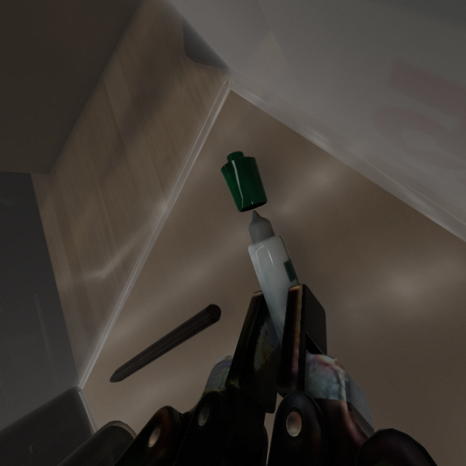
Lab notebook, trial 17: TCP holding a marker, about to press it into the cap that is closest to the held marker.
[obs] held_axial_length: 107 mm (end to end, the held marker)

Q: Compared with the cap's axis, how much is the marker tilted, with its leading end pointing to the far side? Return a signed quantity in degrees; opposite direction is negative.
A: 1
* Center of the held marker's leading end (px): [253, 210]
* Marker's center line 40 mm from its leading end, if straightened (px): [282, 290]

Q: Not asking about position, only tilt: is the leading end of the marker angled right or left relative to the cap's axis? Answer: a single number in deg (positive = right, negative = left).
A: 0

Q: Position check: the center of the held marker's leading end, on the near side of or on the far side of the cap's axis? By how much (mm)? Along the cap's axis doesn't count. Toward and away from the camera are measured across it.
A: Can't tell exactly from this view: somewhere between 3.0 mm to the near side and 11.0 mm to the far side. I'd look again from closer, or from another side.
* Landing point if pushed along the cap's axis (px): [252, 207]
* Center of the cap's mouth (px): [253, 206]
